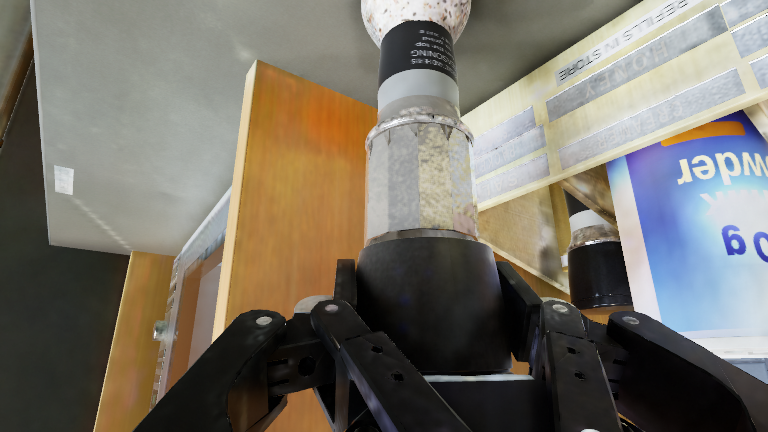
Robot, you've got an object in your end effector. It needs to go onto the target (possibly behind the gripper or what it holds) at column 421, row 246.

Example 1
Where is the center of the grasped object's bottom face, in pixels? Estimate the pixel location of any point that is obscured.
[424, 252]
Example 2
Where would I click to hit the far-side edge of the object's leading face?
[425, 264]
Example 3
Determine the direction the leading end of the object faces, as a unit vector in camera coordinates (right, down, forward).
[-0.01, -0.96, 0.29]
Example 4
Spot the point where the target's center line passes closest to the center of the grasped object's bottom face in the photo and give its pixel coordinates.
[422, 263]
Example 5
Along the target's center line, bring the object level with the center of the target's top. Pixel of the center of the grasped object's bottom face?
[424, 233]
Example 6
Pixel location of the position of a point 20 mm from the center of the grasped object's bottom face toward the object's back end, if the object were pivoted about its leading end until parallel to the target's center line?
[426, 304]
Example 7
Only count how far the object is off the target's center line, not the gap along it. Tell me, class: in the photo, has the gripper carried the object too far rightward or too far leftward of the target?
It has carried it too far rightward.
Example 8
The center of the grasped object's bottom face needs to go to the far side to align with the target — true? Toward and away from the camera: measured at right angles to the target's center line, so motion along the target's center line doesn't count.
Yes
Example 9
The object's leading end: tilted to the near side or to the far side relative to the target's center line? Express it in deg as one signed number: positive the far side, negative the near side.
-3.3
